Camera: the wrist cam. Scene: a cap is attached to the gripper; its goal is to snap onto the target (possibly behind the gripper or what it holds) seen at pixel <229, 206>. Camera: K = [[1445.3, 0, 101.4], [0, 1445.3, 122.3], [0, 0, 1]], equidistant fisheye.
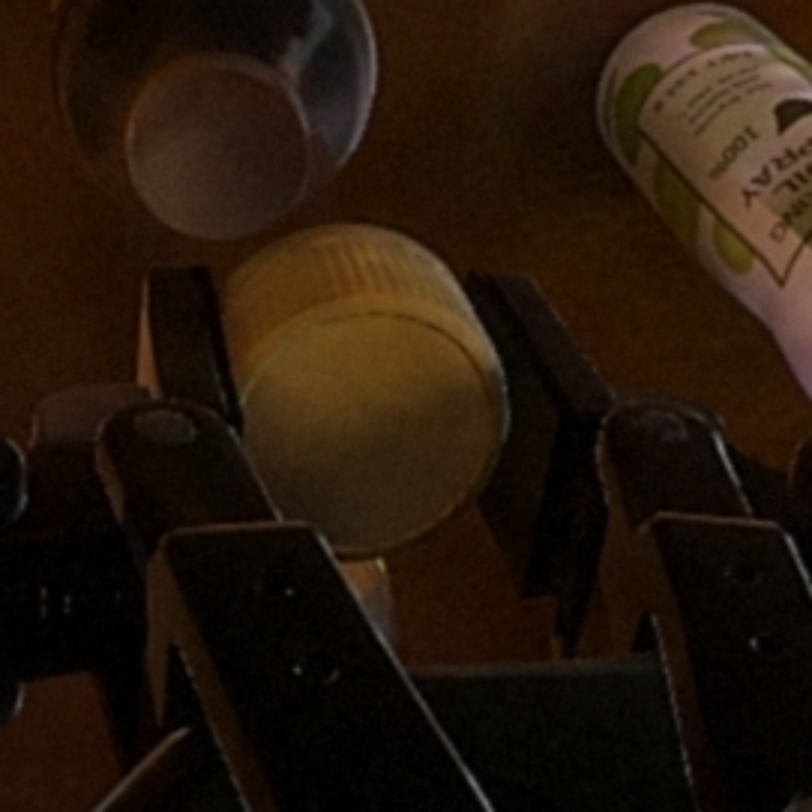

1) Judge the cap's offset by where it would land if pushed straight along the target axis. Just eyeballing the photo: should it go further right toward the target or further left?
It should go further left.
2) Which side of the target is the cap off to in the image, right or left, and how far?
Right, 9.9 mm
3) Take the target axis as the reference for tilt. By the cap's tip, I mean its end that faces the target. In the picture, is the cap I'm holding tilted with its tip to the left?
Yes
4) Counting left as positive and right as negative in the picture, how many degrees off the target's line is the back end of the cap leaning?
-3°
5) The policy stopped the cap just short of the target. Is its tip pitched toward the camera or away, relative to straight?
Its tip is pitched away from the camera.
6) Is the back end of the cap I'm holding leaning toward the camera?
Yes.
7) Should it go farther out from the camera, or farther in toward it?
Farther in toward the camera, 11.6 mm.
